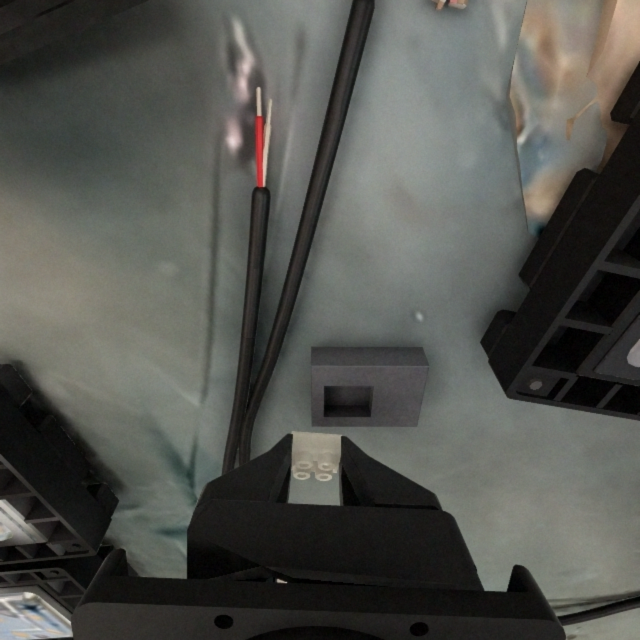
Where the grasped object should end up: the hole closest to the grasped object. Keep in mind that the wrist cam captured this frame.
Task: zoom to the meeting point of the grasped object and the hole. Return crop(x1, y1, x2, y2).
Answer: crop(230, 320, 420, 510)
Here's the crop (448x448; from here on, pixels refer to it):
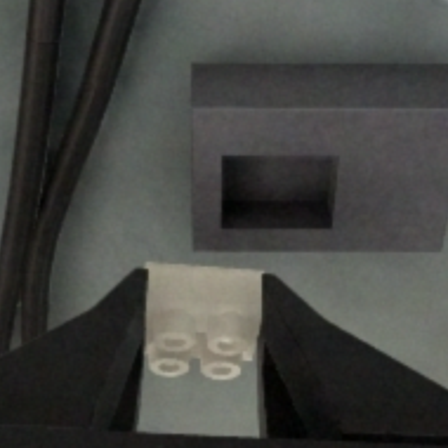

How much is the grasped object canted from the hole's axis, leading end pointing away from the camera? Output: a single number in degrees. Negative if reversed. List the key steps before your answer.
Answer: If it were straight, the grasped object would be seen about 51° from end-on
It's seen about 61° from end-on
Its tail end leans 61 - 51 = 10° away from the camera, so its leading end points toward the camera
=> -10

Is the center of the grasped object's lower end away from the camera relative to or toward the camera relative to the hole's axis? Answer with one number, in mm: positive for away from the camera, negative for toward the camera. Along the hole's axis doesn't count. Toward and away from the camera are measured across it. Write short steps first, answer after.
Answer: Leading end at (199,288), hole at (278,193)
Gap along the axis ≈ 18.8 mm
Pushed straight in, it lands at (200,220)
Its miss has a component of 24.8 px away from the camera
Scale that way ≈ 3.23 px/mm
Offset = 24.8 / 3.23 = 7.7 mm
=> +7.7

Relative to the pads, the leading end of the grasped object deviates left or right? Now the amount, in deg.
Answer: left, 1 degree

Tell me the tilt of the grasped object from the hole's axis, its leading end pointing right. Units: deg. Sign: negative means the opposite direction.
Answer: +1

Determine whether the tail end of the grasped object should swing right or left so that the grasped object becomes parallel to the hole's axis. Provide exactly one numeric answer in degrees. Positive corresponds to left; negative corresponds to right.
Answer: -1

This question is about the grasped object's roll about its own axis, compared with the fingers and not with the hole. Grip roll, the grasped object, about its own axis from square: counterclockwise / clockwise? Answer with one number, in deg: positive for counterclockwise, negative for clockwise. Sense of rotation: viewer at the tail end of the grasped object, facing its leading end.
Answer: -4

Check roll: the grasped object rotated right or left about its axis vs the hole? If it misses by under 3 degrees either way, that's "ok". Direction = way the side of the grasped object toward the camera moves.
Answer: right

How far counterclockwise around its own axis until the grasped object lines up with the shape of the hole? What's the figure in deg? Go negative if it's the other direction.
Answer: +7

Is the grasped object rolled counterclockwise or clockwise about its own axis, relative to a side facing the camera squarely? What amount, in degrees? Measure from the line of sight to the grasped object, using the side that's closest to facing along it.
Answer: clockwise, 6 degrees

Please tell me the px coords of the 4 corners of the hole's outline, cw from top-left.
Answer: (221,155), (339,156), (331,229), (220,229)

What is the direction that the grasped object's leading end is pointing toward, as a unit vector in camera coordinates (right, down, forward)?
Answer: [0.01, -0.69, 0.73]

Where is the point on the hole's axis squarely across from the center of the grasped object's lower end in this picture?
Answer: (283,261)
